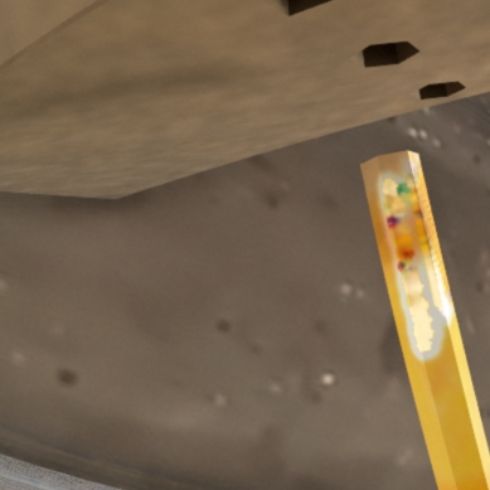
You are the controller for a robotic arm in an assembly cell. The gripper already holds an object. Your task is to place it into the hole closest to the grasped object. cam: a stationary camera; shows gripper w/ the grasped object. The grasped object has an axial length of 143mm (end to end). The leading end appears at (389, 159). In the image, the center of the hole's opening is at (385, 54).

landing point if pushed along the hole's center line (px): (374, 58)
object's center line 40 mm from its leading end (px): (456, 443)

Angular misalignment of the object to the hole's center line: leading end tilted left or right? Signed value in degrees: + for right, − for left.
-3

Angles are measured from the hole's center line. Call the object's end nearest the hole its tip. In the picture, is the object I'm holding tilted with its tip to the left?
Yes

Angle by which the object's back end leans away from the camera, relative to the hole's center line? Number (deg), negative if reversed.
0
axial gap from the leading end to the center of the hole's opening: 14.8 mm
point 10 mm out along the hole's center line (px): (395, 122)
